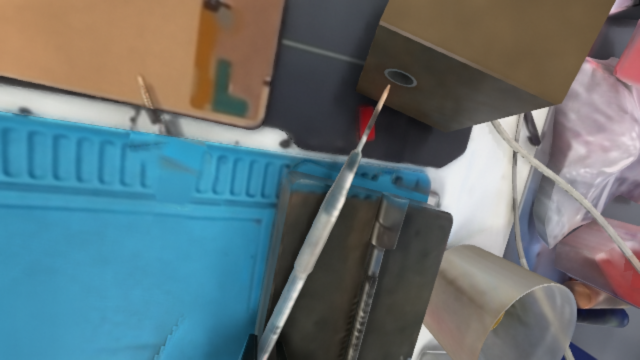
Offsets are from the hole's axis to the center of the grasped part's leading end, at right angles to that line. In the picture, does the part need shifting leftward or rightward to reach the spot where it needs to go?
It needs shifting rightward.
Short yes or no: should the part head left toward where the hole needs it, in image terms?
No
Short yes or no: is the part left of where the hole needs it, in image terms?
Yes
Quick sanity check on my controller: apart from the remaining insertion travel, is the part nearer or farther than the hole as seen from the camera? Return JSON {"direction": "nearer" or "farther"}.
{"direction": "nearer"}
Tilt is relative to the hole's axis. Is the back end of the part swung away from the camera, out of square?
Yes
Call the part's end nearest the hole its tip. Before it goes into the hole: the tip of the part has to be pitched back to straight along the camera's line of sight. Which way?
Away from the lens
